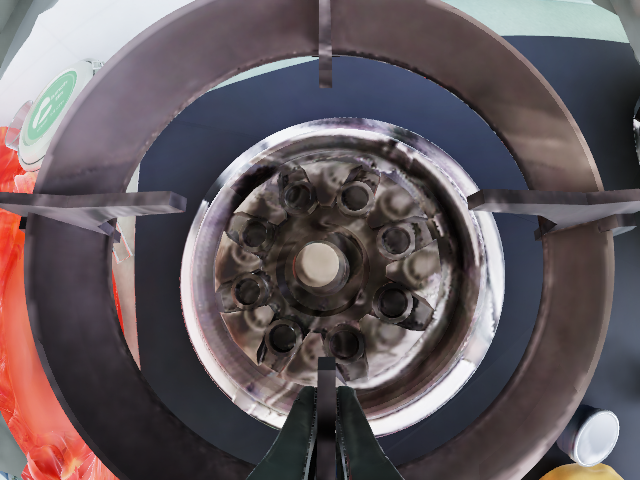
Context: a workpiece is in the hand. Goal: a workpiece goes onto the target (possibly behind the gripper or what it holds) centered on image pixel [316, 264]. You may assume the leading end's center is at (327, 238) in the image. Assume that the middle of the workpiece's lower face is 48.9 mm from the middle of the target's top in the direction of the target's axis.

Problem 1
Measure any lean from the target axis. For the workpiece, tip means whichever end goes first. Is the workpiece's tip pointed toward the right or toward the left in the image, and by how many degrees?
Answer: Toward the left, 9°
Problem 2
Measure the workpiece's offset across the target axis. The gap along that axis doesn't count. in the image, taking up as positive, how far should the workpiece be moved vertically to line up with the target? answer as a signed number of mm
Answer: -2.7 mm
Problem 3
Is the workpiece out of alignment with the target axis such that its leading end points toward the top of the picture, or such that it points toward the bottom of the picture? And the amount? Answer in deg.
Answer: down, 1°
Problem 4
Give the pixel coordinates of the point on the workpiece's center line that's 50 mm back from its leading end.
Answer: (326, 191)
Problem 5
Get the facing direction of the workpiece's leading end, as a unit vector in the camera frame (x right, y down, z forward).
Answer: [0.03, 0.26, 0.97]
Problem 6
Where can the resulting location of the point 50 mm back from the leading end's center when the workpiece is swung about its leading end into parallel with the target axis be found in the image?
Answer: (297, 194)
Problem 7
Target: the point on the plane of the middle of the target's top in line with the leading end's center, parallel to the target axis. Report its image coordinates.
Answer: (341, 259)
